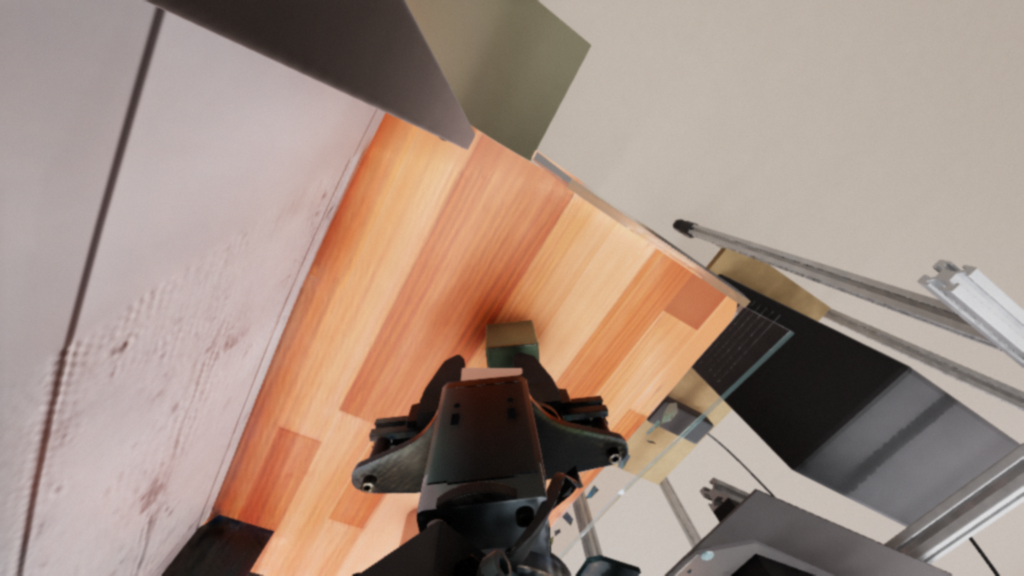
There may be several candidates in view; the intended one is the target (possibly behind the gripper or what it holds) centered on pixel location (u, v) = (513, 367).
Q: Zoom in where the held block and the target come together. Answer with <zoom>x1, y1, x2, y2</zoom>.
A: <zoom>400, 300, 570, 470</zoom>
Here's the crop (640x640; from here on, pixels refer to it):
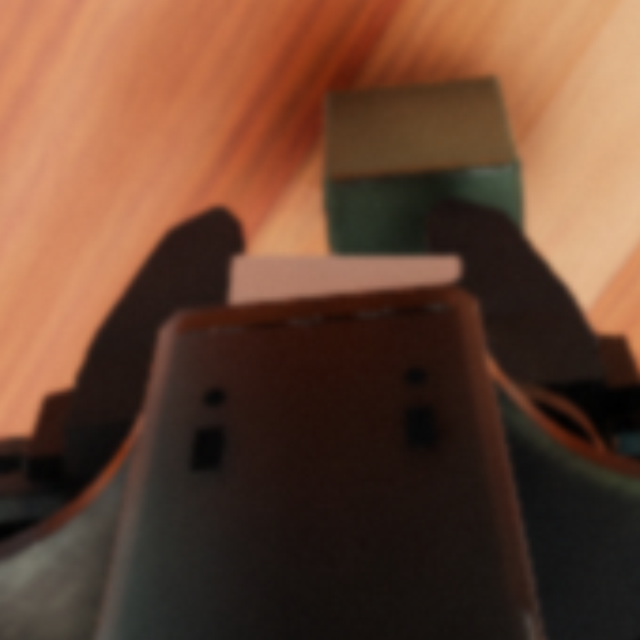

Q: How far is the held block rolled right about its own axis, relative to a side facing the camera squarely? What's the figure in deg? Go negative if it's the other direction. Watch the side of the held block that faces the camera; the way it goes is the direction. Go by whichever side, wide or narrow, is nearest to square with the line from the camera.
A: 3

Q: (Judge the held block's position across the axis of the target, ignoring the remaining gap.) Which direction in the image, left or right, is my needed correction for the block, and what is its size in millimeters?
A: Right, 13.1 mm

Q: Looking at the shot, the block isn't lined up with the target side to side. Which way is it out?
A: Left

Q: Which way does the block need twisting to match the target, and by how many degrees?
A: Counterclockwise, 8°

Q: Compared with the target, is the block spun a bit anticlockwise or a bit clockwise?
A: clockwise

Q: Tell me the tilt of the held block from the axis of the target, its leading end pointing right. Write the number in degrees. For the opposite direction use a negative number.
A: -1

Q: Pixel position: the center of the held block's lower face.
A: (342, 343)

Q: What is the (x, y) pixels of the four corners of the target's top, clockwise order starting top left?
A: (319, 180), (524, 161), (531, 325), (338, 344)

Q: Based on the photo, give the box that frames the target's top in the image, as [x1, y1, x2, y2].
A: [319, 161, 531, 344]

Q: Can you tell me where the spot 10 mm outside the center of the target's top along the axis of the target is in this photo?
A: (433, 295)

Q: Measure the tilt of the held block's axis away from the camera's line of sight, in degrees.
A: 39°

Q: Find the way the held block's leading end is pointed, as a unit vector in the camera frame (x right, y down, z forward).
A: [-0.07, -0.37, 0.93]

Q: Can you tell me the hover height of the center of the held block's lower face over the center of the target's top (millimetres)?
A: 19.6 mm

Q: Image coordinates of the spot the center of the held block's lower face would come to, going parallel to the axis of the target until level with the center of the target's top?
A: (341, 258)
